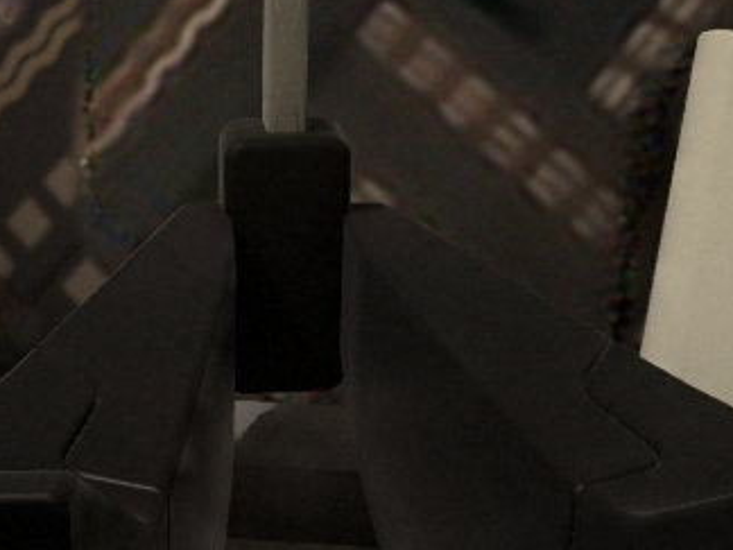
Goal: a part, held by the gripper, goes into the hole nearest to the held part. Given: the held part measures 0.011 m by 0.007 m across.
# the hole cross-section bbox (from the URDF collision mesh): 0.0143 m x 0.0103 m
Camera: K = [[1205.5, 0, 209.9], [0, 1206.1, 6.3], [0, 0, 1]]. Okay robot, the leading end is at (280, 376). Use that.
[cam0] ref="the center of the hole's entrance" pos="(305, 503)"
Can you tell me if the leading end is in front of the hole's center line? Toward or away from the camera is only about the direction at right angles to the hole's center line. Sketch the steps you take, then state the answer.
Leading end at (280, 376), hole at (305, 503)
Gap along the axis ≈ 6.2 mm
Pushed straight in, it lands at (279, 437)
Its miss has a component of 64.5 px away from the viewer
Scale that way ≈ 6.64 px/mm
Offset = 64.5 / 6.64 = 9.7 mm
So: No
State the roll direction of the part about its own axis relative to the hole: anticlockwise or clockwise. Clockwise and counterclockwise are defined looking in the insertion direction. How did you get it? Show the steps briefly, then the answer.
Across its leading end, its midline runs from (221, 378) to (339, 374)
Matched to the hole, that would run from (221, 374) to (340, 379)
So it's rolled about 8° anticlockwise
So: Anticlockwise
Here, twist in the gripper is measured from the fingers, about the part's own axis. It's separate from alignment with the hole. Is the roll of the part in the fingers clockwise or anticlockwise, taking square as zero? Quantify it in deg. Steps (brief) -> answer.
Across its leading end, its midline runs from (221, 378) to (339, 374)
Square in the fingers, that would run from (221, 377) to (339, 376)
So it's rolled about 2° anticlockwise
So: 2° anticlockwise
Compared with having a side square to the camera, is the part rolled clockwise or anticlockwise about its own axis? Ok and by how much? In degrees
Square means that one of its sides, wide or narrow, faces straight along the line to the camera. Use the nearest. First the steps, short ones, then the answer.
Across its leading end, its midline runs from (221, 378) to (339, 374)
Square to the camera, that would run from (221, 374) to (340, 378)
So it's rolled about 7° anticlockwise
So: 7° anticlockwise
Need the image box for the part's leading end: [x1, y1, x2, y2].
[218, 355, 346, 399]
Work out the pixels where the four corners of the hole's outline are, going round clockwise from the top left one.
(225, 463), (387, 472), (395, 548), (216, 537)
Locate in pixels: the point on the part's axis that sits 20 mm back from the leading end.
(283, 170)
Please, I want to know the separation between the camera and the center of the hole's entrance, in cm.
11.0 cm
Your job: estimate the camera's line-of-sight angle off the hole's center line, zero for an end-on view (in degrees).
55
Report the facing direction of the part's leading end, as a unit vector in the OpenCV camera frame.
[0.00, 0.97, 0.23]
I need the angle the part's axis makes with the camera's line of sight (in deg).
60
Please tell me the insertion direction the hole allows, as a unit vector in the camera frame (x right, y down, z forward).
[-0.01, 0.98, 0.21]
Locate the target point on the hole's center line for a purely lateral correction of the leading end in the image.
(307, 437)
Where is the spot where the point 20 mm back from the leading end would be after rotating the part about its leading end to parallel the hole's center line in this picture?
(285, 168)
